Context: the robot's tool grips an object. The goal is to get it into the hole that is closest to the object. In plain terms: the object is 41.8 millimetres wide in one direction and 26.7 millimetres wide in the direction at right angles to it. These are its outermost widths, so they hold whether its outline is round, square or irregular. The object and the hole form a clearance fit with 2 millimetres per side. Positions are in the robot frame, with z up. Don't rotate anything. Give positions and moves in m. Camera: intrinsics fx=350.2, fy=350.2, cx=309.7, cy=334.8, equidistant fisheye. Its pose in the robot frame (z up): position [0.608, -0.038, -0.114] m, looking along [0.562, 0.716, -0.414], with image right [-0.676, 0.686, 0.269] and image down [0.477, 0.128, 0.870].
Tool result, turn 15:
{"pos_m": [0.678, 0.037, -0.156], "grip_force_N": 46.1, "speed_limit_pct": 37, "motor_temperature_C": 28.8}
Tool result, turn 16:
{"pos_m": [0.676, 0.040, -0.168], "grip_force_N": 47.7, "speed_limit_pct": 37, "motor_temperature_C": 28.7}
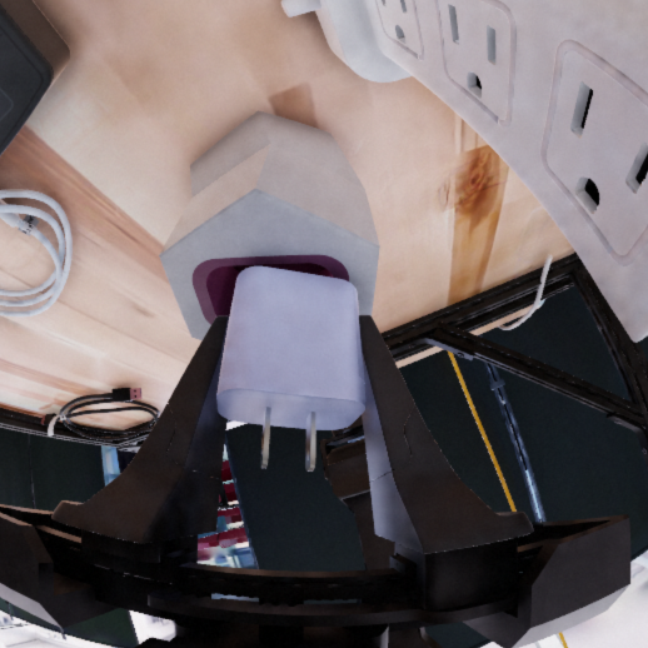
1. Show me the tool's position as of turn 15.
[0.678, 0.037, -0.156]

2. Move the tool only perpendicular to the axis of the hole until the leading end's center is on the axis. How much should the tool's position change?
[0.008, -0.005, -0.002]

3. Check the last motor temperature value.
28.7 C

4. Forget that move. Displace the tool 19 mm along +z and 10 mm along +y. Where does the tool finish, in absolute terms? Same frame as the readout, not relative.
[0.676, 0.050, -0.149]
